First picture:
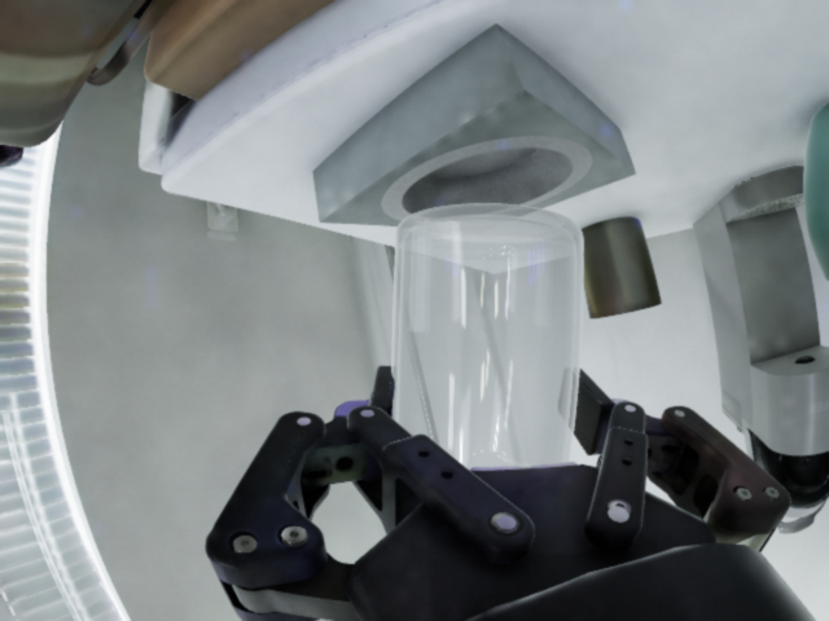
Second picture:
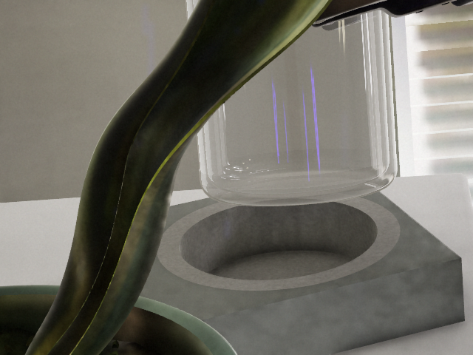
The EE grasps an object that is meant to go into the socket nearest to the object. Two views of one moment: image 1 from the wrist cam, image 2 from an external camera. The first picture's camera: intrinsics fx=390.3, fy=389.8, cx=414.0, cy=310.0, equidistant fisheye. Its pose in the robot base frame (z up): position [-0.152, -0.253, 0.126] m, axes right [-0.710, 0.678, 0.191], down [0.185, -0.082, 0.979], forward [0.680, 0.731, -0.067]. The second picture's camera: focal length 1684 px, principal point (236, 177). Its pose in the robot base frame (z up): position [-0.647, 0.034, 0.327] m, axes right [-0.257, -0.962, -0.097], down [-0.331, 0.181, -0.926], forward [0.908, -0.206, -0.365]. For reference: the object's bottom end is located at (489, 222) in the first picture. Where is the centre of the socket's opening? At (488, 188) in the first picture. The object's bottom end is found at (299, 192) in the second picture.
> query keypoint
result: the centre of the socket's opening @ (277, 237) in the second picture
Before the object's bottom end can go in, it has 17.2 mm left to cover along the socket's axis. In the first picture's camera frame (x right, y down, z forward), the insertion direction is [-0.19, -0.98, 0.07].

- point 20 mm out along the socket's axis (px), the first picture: (499, 232)
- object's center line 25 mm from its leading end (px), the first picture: (488, 284)
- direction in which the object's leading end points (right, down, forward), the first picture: [0.03, -1.00, -0.03]
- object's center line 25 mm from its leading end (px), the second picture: (295, 126)
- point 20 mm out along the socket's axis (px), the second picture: (273, 188)
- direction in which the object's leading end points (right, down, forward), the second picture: [0.07, 0.99, 0.14]
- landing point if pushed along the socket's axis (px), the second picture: (303, 234)
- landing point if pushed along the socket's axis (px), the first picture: (479, 183)

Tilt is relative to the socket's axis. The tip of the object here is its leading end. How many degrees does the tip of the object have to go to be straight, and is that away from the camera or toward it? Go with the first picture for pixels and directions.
2°, away from the camera

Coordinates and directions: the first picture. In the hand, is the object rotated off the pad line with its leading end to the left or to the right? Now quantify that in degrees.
0 degrees

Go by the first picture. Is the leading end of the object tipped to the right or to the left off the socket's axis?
right

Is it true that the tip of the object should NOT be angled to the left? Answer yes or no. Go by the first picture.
no

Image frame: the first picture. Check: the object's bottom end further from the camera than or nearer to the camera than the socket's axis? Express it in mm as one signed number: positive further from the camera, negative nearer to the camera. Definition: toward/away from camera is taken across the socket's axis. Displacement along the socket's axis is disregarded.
-9.4

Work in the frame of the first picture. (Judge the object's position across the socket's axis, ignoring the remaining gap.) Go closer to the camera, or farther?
Farther.

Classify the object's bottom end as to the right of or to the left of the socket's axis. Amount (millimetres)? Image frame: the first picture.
left, 3.1 mm

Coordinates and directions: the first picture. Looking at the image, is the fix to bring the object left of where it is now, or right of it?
The fix is to bring it right.

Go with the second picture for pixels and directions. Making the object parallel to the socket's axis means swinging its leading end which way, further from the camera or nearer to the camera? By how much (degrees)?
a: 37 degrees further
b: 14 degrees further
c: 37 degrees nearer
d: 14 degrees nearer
b

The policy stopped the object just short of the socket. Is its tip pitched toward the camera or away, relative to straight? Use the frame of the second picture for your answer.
Its tip is pitched toward the camera.
